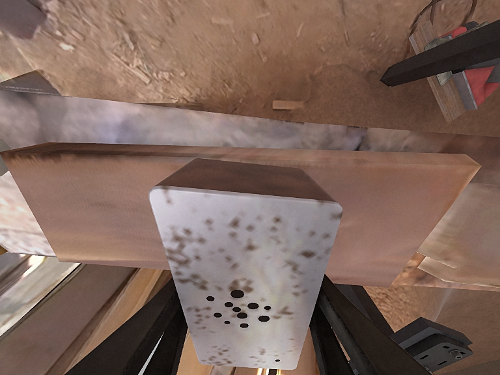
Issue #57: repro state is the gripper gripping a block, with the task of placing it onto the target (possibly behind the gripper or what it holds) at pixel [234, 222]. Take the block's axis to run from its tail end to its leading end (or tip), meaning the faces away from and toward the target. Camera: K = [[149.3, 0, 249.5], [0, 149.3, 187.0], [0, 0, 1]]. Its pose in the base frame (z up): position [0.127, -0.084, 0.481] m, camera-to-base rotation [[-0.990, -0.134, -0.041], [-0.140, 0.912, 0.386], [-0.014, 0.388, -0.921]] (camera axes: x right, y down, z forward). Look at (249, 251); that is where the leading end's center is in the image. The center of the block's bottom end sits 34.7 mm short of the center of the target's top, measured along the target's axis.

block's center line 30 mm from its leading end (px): (248, 299)
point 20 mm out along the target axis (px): (231, 237)
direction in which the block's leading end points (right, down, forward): [0.00, -0.41, 0.91]
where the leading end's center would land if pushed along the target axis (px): (250, 221)
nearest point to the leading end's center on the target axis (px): (228, 252)

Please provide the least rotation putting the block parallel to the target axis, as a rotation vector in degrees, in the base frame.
[1, 1, 0]

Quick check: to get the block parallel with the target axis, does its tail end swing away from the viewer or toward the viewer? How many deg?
toward, 1 degree

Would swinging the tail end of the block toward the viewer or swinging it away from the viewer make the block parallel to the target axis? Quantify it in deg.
toward, 1 degree

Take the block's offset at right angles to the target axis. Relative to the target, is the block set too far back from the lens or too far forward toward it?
Too far forward toward the lens, 2.6 mm.

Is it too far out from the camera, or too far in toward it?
Too far in toward the camera, 2.6 mm.

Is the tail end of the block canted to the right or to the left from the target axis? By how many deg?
right, 1 degree

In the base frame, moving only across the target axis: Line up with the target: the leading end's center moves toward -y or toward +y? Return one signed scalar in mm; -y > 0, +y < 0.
-3.0
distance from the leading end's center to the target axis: 14.5 mm
